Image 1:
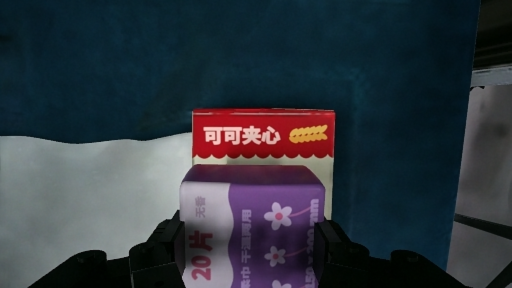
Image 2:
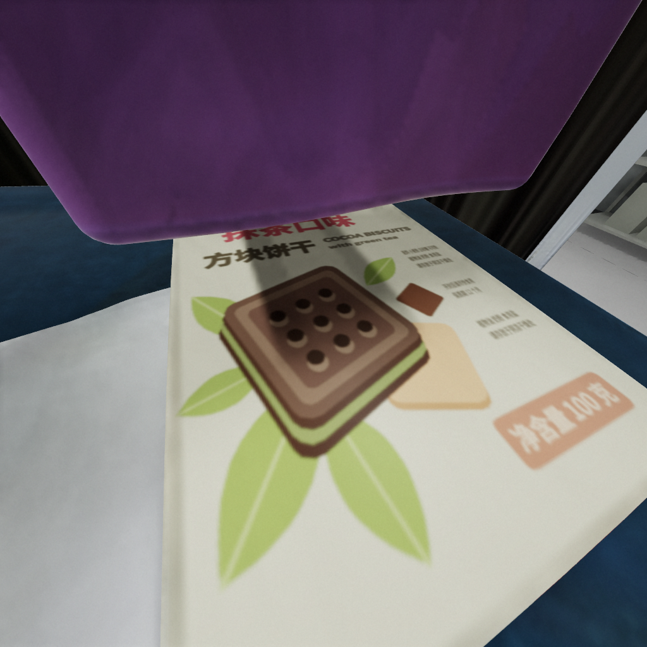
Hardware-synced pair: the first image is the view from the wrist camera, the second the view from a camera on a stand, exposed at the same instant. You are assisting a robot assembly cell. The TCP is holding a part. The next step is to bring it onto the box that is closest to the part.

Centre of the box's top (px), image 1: (263, 216)
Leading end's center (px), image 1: (247, 225)
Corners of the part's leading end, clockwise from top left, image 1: (189, 163), (307, 165), (302, 282), (191, 282)
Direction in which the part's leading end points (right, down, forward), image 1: [-0.02, -0.14, 0.99]
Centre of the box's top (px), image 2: (339, 267)
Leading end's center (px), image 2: (299, 153)
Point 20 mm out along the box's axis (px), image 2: (348, 203)
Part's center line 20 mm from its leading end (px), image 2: (295, 18)
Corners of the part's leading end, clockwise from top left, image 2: (149, 126), (356, 124), (541, 197), (86, 258)
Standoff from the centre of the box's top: 29.6 mm
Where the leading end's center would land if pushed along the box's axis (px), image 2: (299, 260)
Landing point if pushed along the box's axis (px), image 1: (247, 207)
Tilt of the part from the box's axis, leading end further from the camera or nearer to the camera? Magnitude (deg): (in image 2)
0°
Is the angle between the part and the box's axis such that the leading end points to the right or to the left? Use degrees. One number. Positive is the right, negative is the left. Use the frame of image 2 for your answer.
2
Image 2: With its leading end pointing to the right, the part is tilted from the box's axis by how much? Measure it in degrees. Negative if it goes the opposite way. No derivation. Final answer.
2
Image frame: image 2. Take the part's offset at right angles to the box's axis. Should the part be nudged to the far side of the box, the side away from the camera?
No
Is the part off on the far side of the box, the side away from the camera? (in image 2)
Yes
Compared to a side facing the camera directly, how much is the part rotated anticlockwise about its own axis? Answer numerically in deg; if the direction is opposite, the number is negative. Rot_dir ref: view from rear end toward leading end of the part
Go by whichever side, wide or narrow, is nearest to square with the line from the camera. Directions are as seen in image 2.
17
